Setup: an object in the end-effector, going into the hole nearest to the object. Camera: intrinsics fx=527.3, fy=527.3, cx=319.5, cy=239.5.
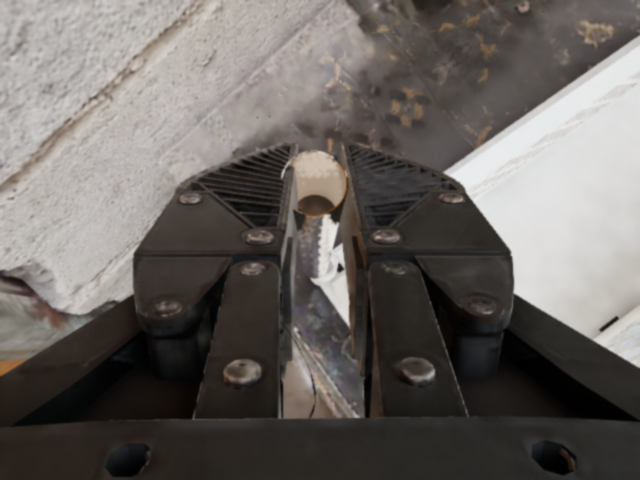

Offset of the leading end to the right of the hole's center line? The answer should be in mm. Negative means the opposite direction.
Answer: -5.0
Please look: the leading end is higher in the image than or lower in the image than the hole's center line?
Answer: lower
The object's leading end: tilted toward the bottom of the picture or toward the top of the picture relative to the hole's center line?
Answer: up
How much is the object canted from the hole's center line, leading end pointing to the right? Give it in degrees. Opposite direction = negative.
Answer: 0
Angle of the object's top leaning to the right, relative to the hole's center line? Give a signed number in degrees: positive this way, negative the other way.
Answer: 0
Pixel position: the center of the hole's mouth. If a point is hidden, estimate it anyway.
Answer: x=323, y=262
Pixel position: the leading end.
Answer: x=315, y=267
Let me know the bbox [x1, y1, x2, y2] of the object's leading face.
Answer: [303, 255, 327, 278]
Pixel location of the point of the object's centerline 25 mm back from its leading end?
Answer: x=315, y=263
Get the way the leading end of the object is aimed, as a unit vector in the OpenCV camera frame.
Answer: [-0.01, 0.13, 0.99]
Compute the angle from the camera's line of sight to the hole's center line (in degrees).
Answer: 9
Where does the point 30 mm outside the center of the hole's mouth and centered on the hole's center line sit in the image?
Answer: x=323, y=254
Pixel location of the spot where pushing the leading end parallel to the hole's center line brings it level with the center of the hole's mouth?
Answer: x=315, y=268
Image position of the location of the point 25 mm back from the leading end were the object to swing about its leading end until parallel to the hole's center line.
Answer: x=315, y=260
